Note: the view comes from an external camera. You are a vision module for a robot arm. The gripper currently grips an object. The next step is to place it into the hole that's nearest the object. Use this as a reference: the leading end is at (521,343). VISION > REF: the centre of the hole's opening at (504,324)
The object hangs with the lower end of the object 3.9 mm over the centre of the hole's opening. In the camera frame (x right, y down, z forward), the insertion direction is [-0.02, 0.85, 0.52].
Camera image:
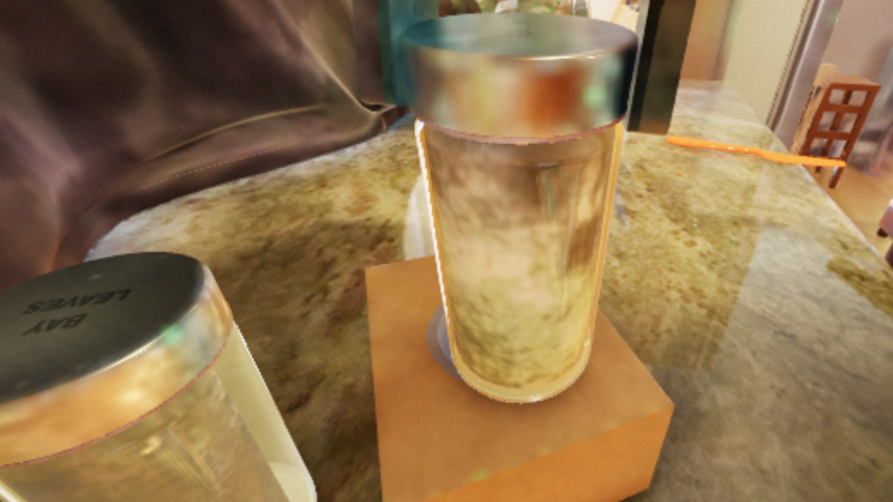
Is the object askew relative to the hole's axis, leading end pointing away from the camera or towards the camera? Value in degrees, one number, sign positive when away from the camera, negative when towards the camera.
5
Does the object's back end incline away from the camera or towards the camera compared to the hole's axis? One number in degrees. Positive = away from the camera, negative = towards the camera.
-5
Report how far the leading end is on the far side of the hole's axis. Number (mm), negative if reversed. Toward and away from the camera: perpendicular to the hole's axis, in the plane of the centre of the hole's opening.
-12.9
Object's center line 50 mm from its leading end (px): (520,213)
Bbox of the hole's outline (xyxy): [438, 283, 570, 378]
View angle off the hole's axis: 46 degrees
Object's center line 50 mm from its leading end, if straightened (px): (521,205)
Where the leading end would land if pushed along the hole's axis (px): (521,352)
